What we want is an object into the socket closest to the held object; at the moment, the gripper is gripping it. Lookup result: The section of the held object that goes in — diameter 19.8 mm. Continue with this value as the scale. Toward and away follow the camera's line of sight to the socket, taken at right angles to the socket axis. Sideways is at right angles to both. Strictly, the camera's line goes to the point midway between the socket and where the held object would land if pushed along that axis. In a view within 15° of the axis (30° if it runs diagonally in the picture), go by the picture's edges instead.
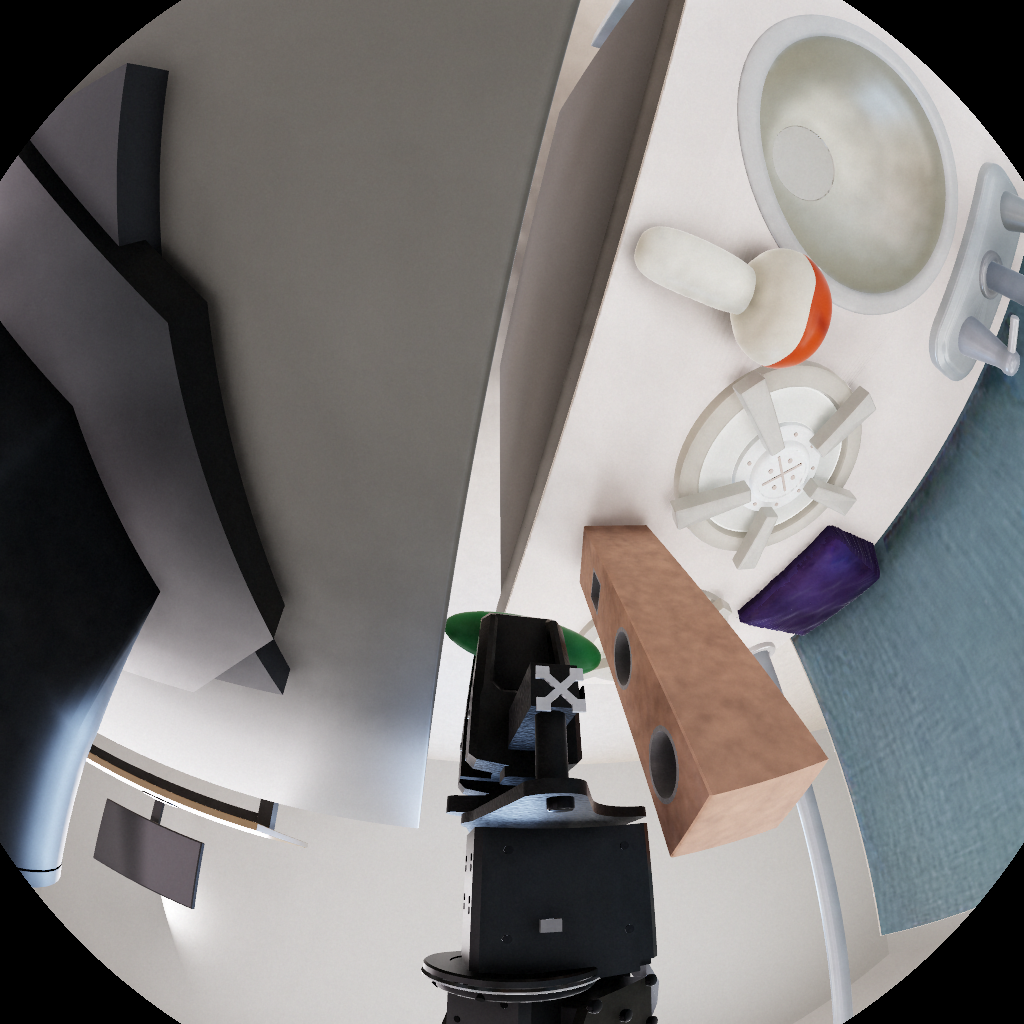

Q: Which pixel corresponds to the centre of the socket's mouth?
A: (622, 658)
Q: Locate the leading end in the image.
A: (600, 660)
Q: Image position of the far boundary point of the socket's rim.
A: (614, 659)
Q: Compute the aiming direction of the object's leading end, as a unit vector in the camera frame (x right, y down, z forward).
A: [0.97, 0.25, 0.00]
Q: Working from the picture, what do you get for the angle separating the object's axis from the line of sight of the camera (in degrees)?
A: 74
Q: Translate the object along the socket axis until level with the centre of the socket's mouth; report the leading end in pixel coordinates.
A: (630, 658)
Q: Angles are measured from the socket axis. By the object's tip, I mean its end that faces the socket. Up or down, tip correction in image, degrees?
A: Up 14°
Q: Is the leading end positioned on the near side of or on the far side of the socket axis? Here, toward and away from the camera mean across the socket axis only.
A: near side
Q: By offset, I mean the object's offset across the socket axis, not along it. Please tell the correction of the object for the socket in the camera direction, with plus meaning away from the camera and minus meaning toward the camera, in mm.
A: +11.6 mm
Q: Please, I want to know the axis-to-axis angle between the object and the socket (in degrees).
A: 15
